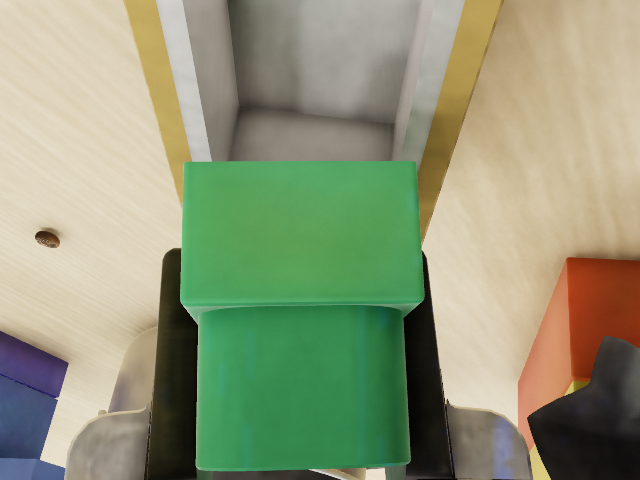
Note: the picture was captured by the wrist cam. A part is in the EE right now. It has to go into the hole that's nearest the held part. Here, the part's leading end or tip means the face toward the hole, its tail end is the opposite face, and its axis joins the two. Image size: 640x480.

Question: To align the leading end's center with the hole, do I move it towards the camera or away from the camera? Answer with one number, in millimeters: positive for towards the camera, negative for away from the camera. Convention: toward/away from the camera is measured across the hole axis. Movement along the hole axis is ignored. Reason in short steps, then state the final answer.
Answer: Leading end at (295, 225), hole at (303, 106)
Gap along the axis ≈ 10.6 mm
Pushed straight in, it lands at (303, 174)
Its miss has a component of 66.7 px away from the camera
Scale that way ≈ 3.43 px/mm
Offset = 66.7 / 3.43 = 19.4 mm
Answer: +19.4

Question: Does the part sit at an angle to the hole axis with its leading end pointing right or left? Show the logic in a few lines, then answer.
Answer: Leading end at (295, 225)
30 mm back along its center line: (298, 402)
If it were straight, that would be at (269, 393)
The difference has a component of 30.9 px right
At about 6.29 px/mm, that's 30.9 / 6.29 = 4.9 mm
Its tail end leans asin(4.9 / 30) = 9° that way, so its leading end points left
Answer: Left

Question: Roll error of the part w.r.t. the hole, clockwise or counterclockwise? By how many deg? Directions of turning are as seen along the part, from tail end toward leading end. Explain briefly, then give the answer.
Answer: Across its leading end, its midline runs from (205, 225) to (384, 224)
Matched to the hole, that would run from (205, 226) to (384, 223)
So it's rolled about 2° clockwise
Answer: 2° clockwise

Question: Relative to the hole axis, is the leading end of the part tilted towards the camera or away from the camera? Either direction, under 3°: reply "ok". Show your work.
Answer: If it were straight, the part would be seen about 61° from end-on
It's seen about 74° from end-on
Its tail end leans 74 - 61 = 13° away from the camera, so its leading end points towards the camera
Answer: Towards
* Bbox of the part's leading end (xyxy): [182, 160, 417, 265]
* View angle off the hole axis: 52°
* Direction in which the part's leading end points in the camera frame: [-0.02, -0.97, 0.25]
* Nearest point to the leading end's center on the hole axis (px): (294, 162)
